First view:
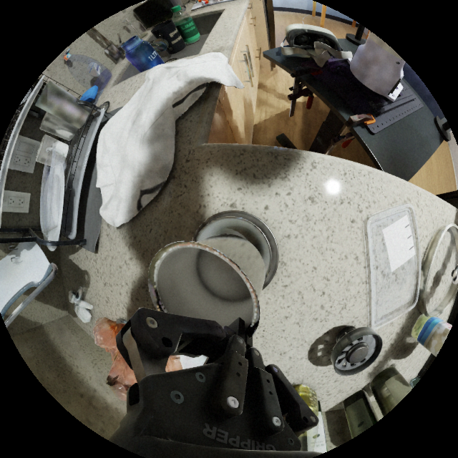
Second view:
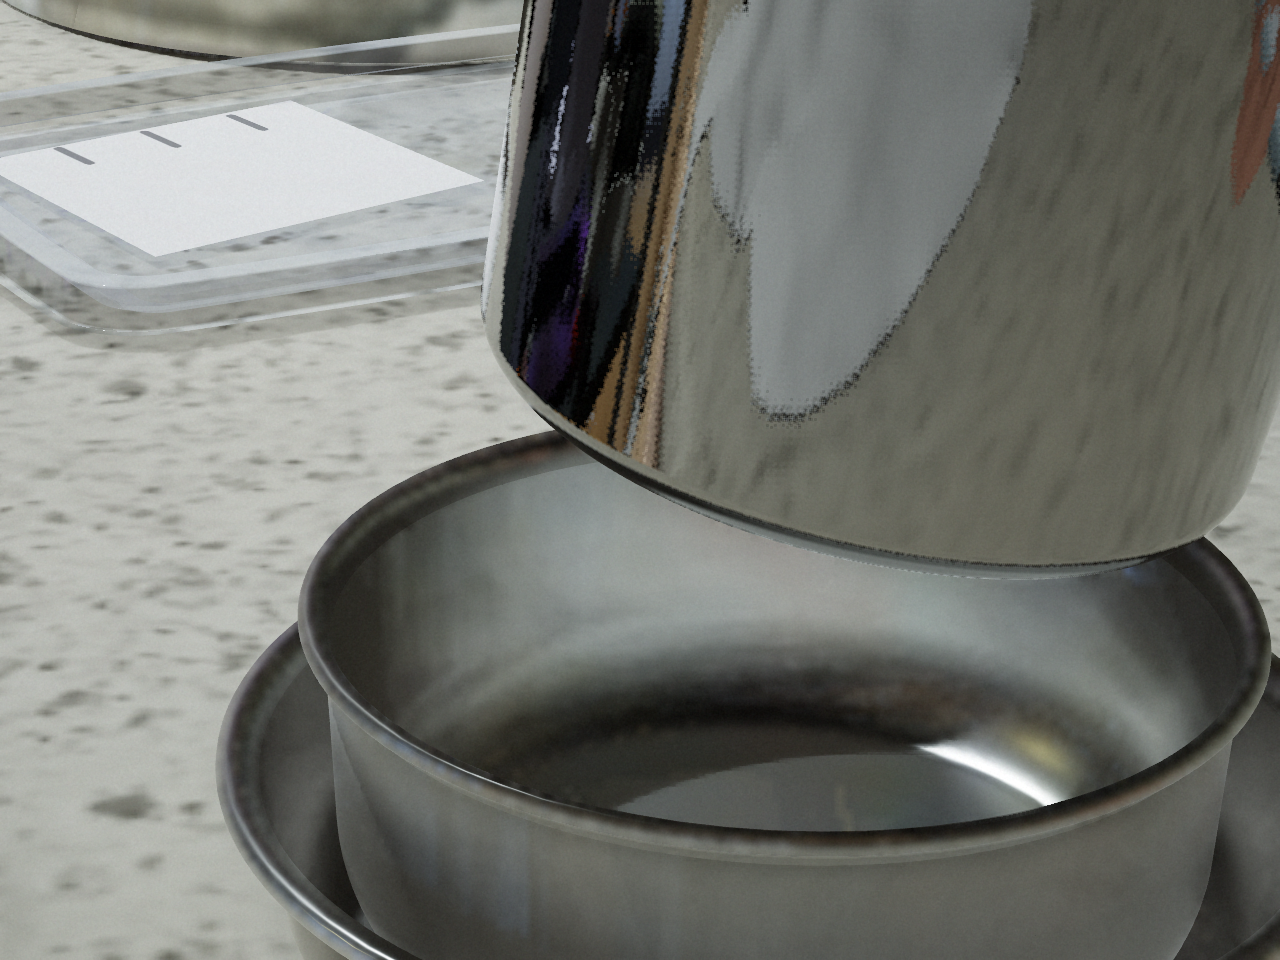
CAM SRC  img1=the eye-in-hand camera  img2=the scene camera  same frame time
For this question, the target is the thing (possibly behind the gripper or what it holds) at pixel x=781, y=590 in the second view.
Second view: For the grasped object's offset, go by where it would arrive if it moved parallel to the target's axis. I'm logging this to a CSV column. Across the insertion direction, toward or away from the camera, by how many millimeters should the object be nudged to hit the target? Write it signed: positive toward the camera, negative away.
7
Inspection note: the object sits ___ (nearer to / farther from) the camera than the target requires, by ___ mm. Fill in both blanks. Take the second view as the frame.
Farther from, 7 mm
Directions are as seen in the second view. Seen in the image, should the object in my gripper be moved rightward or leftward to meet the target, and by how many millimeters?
Leftward, 8 mm
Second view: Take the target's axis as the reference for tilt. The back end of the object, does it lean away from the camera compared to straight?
No
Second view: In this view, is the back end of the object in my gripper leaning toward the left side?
No
